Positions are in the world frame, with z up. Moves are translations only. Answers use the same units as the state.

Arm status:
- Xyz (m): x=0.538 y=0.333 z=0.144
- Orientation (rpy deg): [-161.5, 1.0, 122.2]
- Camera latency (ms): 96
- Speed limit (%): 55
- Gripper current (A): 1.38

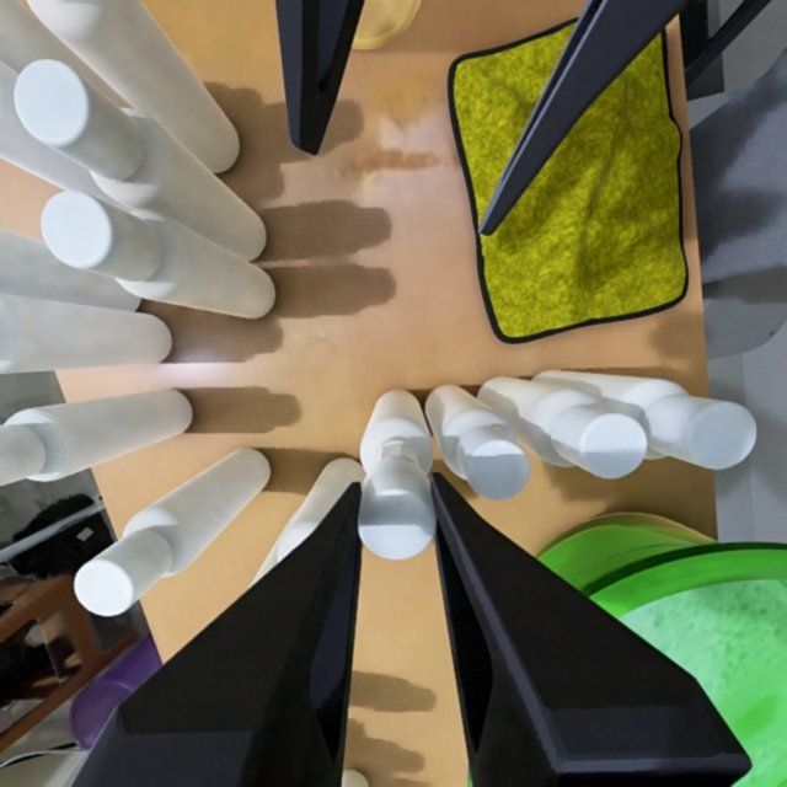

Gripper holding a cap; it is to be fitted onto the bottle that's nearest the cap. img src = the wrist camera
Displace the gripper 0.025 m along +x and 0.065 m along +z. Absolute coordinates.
x=0.563 y=0.333 z=0.209
